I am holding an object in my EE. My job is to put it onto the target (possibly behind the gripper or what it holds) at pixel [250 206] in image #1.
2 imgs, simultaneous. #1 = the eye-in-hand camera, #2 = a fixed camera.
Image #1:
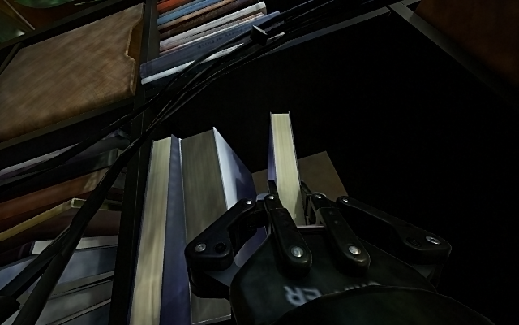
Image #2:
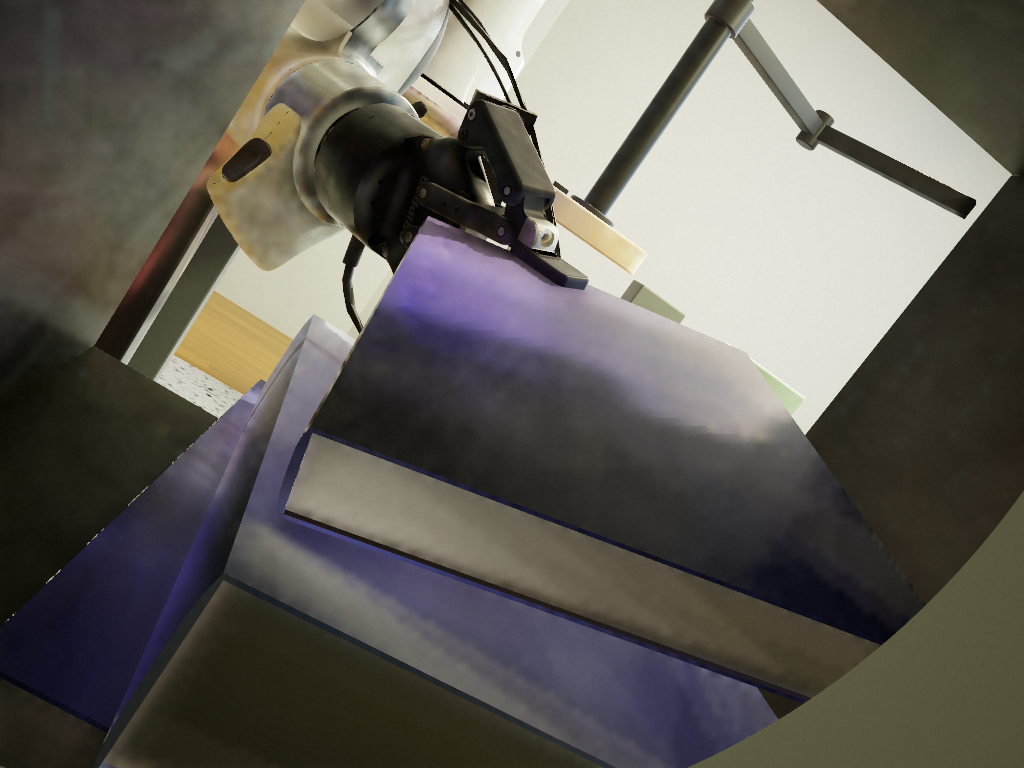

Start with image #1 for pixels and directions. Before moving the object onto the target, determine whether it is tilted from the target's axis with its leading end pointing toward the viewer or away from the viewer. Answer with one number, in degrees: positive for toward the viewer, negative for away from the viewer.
7

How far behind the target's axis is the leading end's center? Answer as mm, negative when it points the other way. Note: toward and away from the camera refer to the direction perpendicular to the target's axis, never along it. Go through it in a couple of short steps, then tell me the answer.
Image #1: leading end at x=270, y=199, target at x=250, y=206
Image #2: leading end at x=584, y=428, target at x=530, y=532
Let g be the gap along the axis, d the offset away from image #1's camera, and s the offset downward in image #1
s ≈ -1.6 mm
In image #1 it looks 35.9 mm out along the axis: 0.98 g + 0.2 d = 35.9
In image #2 it looks -7.1 mm across the axis (right is positive): 0.52 d - 0.85 s = -7.1
Solving: g = 40.0 mm, d = -16.3 mm
Final answer: -16.3

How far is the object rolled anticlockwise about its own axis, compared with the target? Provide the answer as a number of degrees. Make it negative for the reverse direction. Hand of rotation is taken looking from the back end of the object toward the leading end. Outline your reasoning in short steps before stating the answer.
Across its leading end, its midline runs from x=268, y=155 to x=274, y=259
Matched to the target, that would run from x=268, y=153 to x=273, y=258
So it's rolled about 6° clockwise
Final answer: -6

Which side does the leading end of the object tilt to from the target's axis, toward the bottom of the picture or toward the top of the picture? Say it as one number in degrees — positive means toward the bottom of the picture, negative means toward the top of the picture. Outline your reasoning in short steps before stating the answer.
Leading end at x=270, y=199
20 mm back along its center line: x=282, y=199
If it were straight, that would be at x=282, y=196
The difference has a component of 3.0 px toward the bottom of the picture
At about 0.62 px/mm, that's 3.0 / 0.62 = 4.8 mm
Its back end leans asin(4.8 / 20) = 14° that way, so its leading end points toward the top of the picture
Final answer: -14

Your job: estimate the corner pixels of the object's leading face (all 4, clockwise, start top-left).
x=270, y=109, x=282, y=275, x=271, y=253, x=267, y=178

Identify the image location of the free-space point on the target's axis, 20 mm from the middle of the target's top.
x=261, y=203

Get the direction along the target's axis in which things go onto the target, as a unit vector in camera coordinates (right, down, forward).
[-0.95, 0.30, 0.07]

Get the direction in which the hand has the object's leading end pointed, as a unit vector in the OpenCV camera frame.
[-1.00, 0.03, 0.02]

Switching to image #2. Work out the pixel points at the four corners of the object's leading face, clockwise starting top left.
x=409, y=262, x=720, y=390, x=921, y=748, x=275, y=515

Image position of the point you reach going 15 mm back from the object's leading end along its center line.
x=602, y=393

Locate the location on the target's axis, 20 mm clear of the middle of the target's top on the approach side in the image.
x=563, y=489

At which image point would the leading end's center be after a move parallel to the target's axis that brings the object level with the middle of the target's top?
x=522, y=512

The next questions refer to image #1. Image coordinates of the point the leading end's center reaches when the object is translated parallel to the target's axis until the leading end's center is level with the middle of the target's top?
x=248, y=206

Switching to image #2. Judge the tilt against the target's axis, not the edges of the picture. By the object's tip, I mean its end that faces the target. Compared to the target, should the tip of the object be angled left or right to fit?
Left.

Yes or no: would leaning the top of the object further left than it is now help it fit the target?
no
